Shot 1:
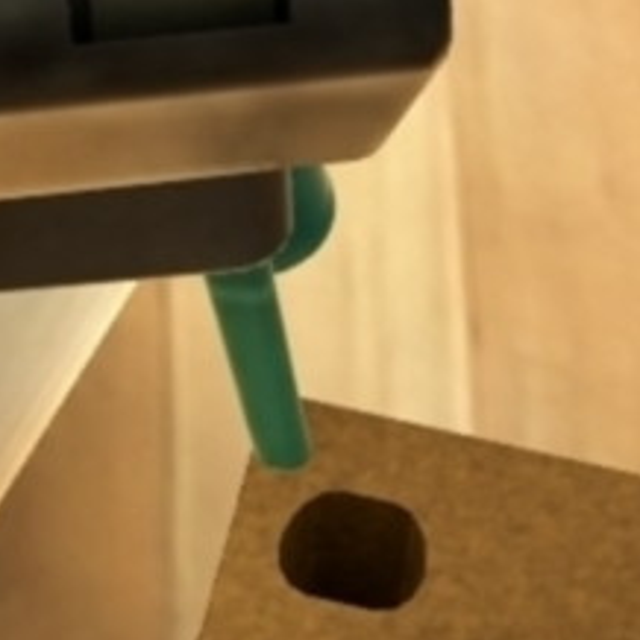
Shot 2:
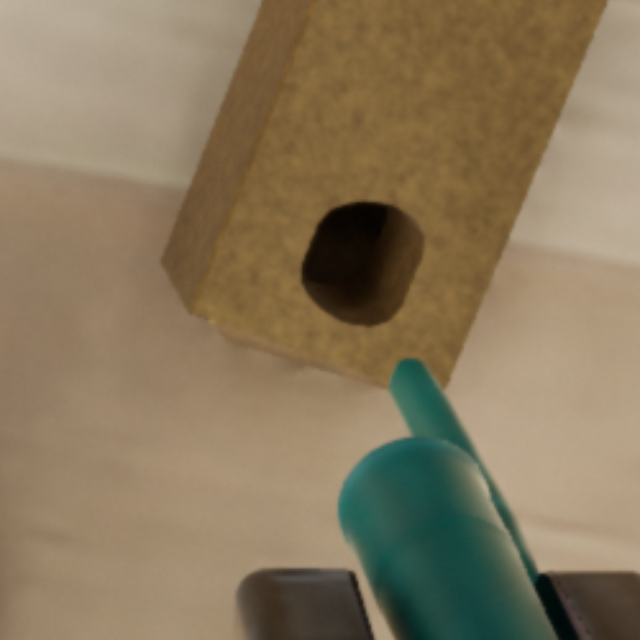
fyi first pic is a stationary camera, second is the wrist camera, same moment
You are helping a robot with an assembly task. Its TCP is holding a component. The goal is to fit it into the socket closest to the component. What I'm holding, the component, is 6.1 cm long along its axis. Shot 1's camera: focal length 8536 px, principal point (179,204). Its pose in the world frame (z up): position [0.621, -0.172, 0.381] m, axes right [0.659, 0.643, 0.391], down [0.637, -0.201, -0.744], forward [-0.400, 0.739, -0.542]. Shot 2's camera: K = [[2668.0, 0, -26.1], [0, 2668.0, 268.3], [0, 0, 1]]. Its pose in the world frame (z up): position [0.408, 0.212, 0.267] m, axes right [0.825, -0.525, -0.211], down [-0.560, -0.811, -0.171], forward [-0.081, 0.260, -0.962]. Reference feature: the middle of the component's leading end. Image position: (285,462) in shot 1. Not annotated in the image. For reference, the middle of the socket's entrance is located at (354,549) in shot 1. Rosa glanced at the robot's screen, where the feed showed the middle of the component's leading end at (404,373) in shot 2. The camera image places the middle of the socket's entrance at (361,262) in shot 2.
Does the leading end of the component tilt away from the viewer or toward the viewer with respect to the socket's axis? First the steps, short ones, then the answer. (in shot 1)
Leading end at (285,462)
20 mm back along its center line: (248,301)
If it were straight, that would be at (306,290)
The difference has a component of 14.3 px toward the viewer
At about 13.0 px/mm, that's 14.3 / 13.0 = 1.1 mm
Its rear end leans asin(1.1 / 20) = 3° that way, so its leading end points away from the viewer
Final answer: away
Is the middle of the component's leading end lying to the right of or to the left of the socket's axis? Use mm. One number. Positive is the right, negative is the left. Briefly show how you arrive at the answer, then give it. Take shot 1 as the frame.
Leading end at (285,462), socket at (354,549)
Gap along the axis ≈ 12.8 mm
Pushed straight in, it lands at (273,567)
Its miss has a component of 78.4 px to the left
Scale that way ≈ 15.06 px/mm
Offset = 78.4 / 15.06 = 5.2 mm
Final answer: -5.2
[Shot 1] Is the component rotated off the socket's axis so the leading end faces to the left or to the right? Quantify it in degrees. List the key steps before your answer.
Leading end at (285,462)
20 mm back along its center line: (248,301)
If it were straight, that would be at (306,290)
The difference has a component of 56.4 px to the left
At about 15.83 px/mm, that's 56.4 / 15.83 = 3.6 mm
Its rear end leans asin(3.6 / 20) = 10° that way, so its leading end points to the right
Final answer: right, 10 degrees
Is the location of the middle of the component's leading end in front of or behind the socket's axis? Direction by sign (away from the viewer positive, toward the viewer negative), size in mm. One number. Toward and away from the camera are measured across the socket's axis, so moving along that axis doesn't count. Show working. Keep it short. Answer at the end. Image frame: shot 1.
Shot 1: leading end at (285,462), socket at (354,549)
Shot 2: leading end at (404,373), socket at (361,262)
Let g be the gap along the axis, d the offset away from shot 1's camera, and s the offset to the right in shot 1
s ≈ -5.2 mm
In shot 1 it looks 5.1 mm out along the axis: 0.54 g + 0.84 d + 0.01 s = 5.1
In shot 2 it looks 8.2 mm out along the axis: 0.29 g - 0.79 d - 0.54 s = 8.2
Solving: g = 12.8 mm, d = -2.1 mm
Final answer: -2.1
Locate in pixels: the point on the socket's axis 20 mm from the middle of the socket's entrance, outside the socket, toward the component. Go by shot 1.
(376,384)
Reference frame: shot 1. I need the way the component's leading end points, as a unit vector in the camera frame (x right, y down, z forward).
[0.13, 0.54, 0.83]
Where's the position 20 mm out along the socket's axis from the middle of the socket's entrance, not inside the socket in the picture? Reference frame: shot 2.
(416,323)
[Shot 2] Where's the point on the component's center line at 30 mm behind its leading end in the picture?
(504,577)
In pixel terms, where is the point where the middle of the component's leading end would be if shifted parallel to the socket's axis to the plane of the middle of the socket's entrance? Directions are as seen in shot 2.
(370,331)
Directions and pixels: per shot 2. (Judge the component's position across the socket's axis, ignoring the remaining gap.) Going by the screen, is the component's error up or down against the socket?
The error is down on the screen.
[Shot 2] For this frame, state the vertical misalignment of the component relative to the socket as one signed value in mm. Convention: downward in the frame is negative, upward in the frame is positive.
-5.6 mm
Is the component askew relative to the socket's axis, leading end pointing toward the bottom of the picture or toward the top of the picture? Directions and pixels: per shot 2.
up
